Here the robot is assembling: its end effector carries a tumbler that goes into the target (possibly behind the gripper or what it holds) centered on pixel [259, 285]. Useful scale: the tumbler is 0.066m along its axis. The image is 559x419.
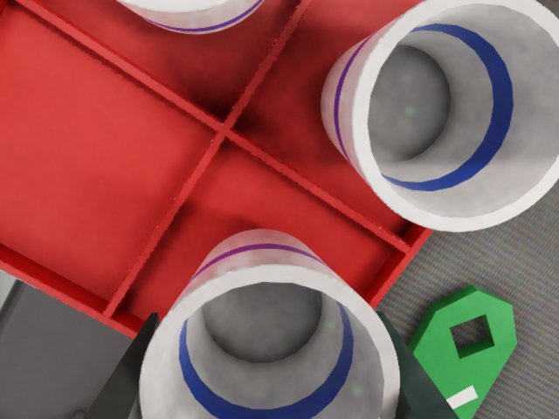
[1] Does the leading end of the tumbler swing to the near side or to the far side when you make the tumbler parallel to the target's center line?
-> Near side
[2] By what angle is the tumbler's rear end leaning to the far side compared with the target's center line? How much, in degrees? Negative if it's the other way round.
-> -7
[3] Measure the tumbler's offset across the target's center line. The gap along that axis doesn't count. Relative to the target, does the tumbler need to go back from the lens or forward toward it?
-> Back from the lens, 1 mm.
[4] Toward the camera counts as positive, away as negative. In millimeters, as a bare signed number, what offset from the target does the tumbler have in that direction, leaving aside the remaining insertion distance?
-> 1
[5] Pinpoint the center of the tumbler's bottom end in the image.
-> (261, 294)
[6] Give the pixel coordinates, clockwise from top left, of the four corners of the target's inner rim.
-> (225, 136), (407, 254), (287, 413), (109, 318)
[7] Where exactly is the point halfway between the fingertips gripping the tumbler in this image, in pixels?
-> (267, 326)
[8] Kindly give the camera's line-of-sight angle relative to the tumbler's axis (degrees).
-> 17°
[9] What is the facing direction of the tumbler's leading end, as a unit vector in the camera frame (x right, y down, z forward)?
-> [-0.07, -0.12, 0.99]
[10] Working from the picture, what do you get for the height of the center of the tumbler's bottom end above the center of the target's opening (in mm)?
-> 9 mm
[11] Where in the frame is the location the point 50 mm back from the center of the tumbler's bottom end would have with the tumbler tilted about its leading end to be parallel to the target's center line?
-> (270, 383)
